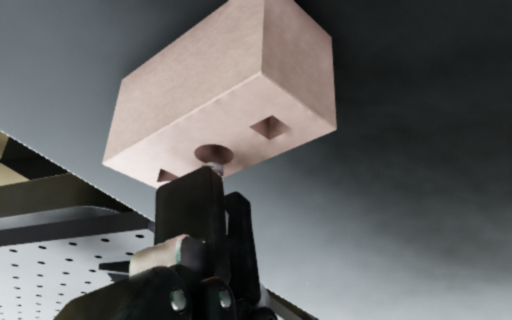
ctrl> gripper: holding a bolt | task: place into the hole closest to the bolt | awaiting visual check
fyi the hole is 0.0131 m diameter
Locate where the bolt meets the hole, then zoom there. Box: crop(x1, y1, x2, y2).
crop(170, 110, 270, 210)
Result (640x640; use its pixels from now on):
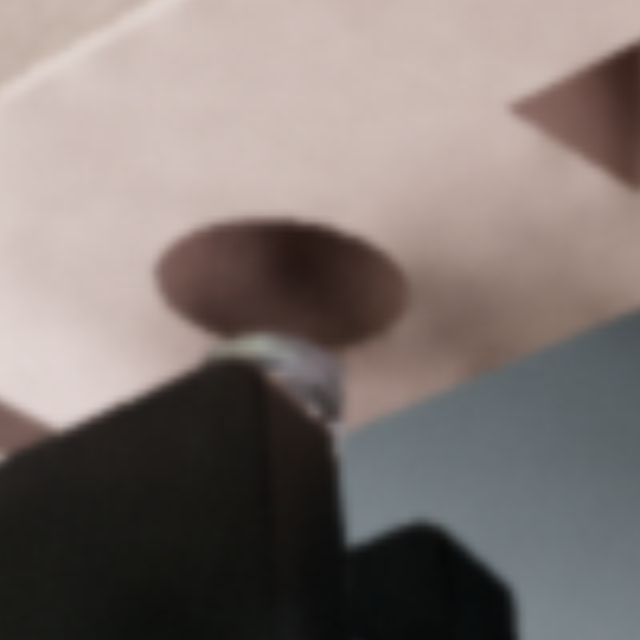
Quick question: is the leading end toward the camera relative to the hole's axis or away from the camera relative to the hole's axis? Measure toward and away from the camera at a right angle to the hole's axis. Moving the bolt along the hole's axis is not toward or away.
away
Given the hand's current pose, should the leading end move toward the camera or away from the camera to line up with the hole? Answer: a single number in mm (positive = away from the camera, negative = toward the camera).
-6.4
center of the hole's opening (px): [283, 287]
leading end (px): [273, 375]
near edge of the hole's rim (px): [289, 219]
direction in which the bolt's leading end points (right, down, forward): [0.02, -0.84, 0.55]
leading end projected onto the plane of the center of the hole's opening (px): [275, 348]
